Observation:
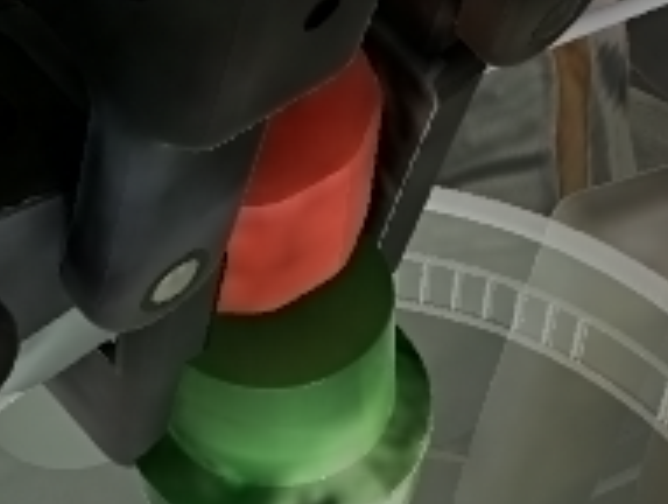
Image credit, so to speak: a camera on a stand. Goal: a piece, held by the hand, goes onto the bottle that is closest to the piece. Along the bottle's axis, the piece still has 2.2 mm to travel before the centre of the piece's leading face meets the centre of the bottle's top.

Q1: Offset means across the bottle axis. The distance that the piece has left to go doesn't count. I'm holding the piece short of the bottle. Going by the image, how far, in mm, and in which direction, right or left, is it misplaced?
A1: 3.3 mm, left
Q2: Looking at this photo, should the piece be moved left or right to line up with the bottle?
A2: It should be moved right.
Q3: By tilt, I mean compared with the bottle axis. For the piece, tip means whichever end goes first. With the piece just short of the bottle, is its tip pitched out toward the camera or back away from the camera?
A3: Back away from the camera
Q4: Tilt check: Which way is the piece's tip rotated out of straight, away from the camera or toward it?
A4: The tip is rotated 5.3° away from the camera.
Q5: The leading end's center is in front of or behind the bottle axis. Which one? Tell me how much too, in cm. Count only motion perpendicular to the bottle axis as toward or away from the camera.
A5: behind, 0.83 cm
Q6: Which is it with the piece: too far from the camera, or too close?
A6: Too far from the camera, 8.3 mm.
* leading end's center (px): (226, 200)
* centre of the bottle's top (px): (270, 290)
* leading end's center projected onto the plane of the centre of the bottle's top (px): (227, 218)
